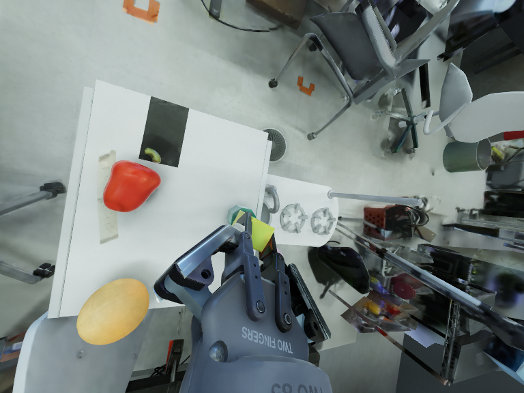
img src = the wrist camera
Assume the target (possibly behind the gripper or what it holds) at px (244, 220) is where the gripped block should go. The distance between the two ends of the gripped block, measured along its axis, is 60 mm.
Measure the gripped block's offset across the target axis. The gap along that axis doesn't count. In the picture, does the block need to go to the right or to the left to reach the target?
It needs to go to the right.
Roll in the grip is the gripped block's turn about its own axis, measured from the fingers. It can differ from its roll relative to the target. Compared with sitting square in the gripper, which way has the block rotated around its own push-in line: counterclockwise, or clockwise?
It has rotated counterclockwise, by 6 degrees.
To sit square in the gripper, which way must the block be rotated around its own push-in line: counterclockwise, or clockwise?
It must be rotated clockwise, by 6 degrees.
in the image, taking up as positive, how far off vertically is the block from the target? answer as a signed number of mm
-3 mm
